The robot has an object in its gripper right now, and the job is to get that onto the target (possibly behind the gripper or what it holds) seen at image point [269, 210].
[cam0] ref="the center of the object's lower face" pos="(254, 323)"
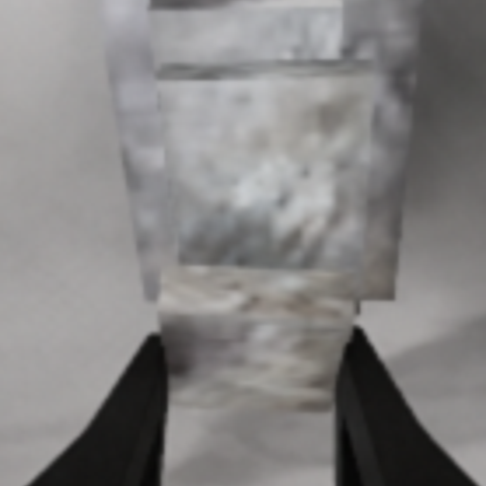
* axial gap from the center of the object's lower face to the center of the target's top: 10 mm
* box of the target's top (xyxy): [155, 75, 376, 316]
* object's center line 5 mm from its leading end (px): (253, 349)
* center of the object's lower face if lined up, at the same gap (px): (268, 250)
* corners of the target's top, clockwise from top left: (155, 80), (376, 75), (360, 315), (184, 316)
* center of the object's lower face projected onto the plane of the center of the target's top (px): (255, 283)
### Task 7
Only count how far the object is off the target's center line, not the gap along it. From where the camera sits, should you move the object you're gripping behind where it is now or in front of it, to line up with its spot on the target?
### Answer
In front
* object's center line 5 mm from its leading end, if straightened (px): (253, 345)
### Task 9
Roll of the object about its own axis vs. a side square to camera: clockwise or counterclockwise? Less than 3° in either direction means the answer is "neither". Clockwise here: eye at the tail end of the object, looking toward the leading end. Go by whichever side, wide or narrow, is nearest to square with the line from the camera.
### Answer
neither
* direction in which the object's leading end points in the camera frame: [0.05, -0.87, 0.50]
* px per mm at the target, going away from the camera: 4.5
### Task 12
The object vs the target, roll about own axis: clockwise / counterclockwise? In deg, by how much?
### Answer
clockwise, 4°
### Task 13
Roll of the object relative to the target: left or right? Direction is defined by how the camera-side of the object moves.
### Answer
right
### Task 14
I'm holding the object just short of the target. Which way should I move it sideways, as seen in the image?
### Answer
Right.
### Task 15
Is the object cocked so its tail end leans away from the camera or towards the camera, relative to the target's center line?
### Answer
away
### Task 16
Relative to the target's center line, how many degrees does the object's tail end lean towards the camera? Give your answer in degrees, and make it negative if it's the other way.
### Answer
-15
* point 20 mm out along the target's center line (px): (267, 298)
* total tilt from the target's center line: 15°
